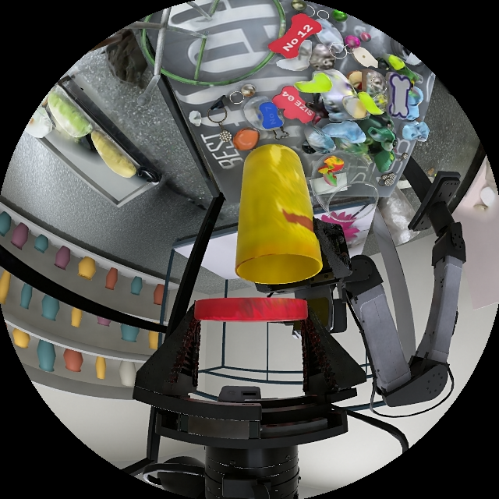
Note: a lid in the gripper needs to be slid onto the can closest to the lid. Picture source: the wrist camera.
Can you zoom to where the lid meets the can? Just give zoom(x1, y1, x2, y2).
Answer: zoom(90, 90, 400, 400)
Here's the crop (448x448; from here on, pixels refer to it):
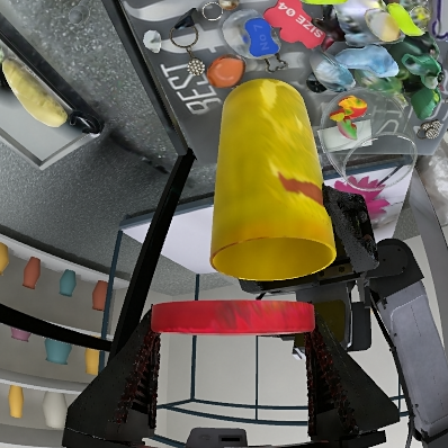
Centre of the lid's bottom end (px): (233, 311)
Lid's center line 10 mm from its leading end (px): (233, 329)
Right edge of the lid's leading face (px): (311, 308)
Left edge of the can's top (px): (209, 264)
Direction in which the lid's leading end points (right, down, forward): [0.00, -0.91, 0.41]
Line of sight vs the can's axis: 70.5 degrees
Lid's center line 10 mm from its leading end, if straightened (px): (232, 329)
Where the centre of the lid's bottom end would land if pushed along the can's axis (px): (233, 254)
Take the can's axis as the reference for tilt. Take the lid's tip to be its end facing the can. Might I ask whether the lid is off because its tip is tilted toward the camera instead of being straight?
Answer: Yes
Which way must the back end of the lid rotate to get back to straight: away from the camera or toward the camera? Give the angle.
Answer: Toward the camera, 2.8°
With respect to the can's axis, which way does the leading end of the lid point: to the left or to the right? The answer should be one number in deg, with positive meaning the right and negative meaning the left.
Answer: -0.7
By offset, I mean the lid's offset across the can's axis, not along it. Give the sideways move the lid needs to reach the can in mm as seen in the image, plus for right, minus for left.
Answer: +24.3 mm
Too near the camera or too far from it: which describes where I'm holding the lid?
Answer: Too near the camera.
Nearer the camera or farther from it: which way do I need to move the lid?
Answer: Farther from it.
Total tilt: 2.9 degrees
